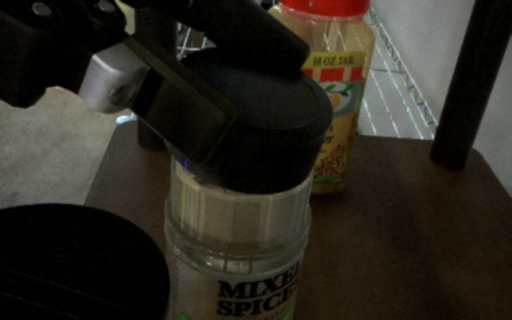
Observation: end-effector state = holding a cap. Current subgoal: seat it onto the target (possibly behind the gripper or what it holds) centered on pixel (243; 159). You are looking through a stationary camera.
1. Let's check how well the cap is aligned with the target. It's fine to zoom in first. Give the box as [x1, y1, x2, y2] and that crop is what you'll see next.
[70, 0, 360, 290]
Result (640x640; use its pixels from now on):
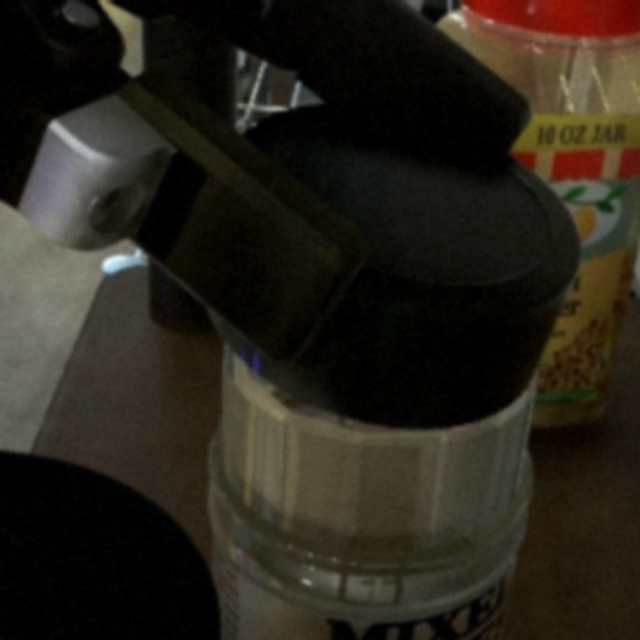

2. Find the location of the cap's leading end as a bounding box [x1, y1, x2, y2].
[202, 212, 536, 430]

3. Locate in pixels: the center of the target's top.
[382, 352]

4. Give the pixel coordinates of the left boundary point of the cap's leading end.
[204, 270]

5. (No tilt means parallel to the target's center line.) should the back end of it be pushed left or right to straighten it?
left

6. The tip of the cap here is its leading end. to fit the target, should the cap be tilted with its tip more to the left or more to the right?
right

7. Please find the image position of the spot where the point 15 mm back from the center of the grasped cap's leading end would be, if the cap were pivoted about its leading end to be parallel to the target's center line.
[381, 226]

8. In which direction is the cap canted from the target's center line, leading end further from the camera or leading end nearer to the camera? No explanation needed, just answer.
Further

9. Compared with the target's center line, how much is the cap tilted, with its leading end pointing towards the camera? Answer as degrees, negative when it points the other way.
-6.1

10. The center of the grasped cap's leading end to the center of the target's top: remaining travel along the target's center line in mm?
7.3 mm

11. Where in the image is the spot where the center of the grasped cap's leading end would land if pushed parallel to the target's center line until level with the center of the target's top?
[370, 350]

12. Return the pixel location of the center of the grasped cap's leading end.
[374, 311]

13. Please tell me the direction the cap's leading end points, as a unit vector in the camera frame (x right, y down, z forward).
[-0.27, 0.76, 0.60]

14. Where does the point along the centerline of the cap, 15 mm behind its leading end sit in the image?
[398, 234]
